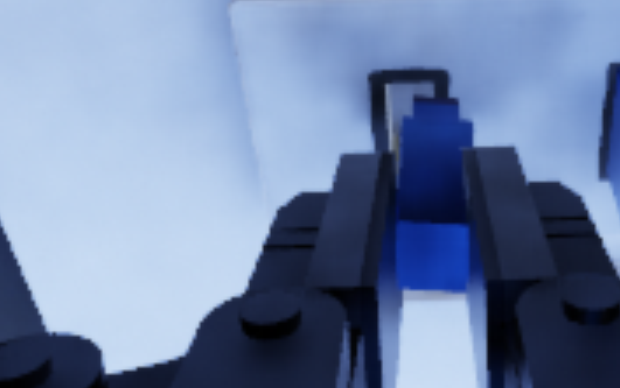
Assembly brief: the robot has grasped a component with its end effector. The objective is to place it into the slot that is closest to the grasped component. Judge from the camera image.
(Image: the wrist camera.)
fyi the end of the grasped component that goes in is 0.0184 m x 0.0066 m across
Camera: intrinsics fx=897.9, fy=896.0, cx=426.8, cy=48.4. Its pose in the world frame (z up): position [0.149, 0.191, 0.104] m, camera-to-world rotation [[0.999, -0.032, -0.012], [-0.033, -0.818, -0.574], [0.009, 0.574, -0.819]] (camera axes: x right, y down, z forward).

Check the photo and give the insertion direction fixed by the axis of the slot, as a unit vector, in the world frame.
[0.00, 0.00, -1.00]
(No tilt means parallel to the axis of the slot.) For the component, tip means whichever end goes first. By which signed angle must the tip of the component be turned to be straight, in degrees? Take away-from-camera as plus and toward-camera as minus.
-13°
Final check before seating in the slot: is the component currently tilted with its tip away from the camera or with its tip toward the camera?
It is tilted with its tip 13° away from the camera.
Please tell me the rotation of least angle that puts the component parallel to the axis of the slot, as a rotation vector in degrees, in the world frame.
[13, 0, 0]
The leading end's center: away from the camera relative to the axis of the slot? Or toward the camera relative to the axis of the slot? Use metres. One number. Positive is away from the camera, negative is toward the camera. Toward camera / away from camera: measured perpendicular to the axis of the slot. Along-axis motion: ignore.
-0.002
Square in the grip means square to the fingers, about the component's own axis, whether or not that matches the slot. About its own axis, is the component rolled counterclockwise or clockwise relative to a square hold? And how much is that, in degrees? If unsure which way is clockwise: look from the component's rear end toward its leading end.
6° clockwise
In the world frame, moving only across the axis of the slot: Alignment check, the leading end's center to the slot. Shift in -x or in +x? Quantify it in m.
0.003 m -x
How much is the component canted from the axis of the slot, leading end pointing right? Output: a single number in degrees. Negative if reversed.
0
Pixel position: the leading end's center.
(431, 153)
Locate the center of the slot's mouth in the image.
(411, 132)
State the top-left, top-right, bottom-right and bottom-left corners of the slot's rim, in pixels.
(383, 83), (434, 81), (437, 177), (391, 178)
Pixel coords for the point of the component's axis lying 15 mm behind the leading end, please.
(432, 208)
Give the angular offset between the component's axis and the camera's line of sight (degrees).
29
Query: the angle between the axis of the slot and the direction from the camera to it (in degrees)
40
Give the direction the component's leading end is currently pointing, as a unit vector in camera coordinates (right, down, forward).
[0.00, -0.38, 0.93]
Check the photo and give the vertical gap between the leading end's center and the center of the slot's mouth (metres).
0.007
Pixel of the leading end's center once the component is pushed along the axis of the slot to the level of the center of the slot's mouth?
(430, 122)
